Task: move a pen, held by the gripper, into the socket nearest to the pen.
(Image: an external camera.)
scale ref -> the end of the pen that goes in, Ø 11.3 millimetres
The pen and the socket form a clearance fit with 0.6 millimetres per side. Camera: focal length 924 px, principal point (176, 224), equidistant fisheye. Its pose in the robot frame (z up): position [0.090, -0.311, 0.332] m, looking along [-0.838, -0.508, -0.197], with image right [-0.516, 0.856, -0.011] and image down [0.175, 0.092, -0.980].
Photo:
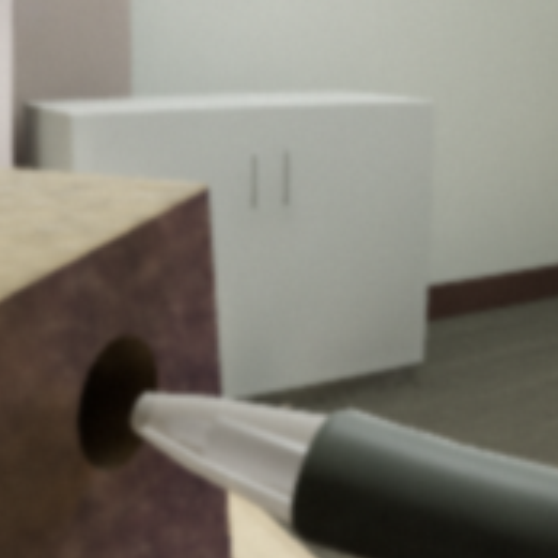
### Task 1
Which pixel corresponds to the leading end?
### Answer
(142, 412)
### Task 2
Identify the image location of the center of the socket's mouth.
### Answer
(120, 403)
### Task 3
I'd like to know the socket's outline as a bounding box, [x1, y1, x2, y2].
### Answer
[77, 334, 157, 471]
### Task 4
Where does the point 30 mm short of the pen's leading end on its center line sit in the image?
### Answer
(469, 519)
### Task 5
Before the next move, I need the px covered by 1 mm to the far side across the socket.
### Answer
5.9
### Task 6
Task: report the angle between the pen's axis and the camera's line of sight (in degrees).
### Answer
63°
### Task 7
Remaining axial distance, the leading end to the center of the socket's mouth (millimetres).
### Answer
2.4 mm
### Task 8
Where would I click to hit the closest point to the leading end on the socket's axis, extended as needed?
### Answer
(142, 408)
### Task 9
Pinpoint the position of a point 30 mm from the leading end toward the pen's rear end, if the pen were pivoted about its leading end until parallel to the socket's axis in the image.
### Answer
(476, 481)
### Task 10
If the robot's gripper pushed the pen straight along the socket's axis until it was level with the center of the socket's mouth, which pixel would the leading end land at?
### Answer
(119, 406)
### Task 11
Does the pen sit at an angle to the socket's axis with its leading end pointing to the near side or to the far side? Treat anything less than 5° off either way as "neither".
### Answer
neither
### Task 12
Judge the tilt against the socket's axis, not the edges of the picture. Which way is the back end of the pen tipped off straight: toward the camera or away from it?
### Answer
The back end is tipped away from the camera.
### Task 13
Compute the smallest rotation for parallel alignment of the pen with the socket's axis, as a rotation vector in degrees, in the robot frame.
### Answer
[7, 0, 0]
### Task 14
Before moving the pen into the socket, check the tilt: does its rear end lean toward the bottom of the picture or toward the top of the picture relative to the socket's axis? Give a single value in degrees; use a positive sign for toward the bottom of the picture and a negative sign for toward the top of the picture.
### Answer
6
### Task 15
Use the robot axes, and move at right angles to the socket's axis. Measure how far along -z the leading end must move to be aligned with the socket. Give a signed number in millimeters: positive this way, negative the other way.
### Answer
-0.3
